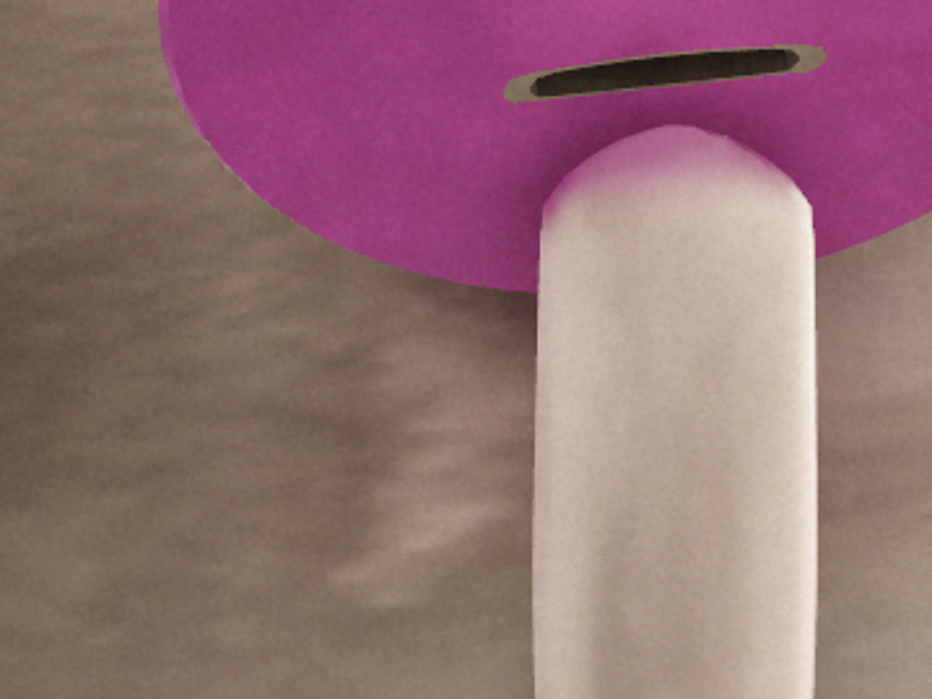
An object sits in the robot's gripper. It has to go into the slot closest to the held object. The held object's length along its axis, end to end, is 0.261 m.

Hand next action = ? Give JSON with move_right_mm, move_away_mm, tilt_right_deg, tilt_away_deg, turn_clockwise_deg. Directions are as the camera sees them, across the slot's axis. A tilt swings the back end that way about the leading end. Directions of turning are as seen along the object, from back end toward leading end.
{"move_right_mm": -0.1, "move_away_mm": 0.2, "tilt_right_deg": 7, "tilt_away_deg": -11, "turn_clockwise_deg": 0}
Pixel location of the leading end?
(674, 129)
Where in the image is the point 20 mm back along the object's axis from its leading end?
(678, 445)
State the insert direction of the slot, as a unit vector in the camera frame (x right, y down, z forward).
[-0.10, -0.88, 0.46]
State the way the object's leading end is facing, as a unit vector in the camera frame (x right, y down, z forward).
[0.00, -0.96, 0.27]
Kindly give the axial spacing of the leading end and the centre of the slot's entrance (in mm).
5 mm
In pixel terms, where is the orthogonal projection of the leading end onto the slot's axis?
(673, 131)
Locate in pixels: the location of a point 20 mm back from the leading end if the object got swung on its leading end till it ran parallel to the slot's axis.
(718, 424)
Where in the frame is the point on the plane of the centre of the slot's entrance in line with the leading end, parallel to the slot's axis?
(665, 68)
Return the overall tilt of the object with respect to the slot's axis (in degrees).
13°
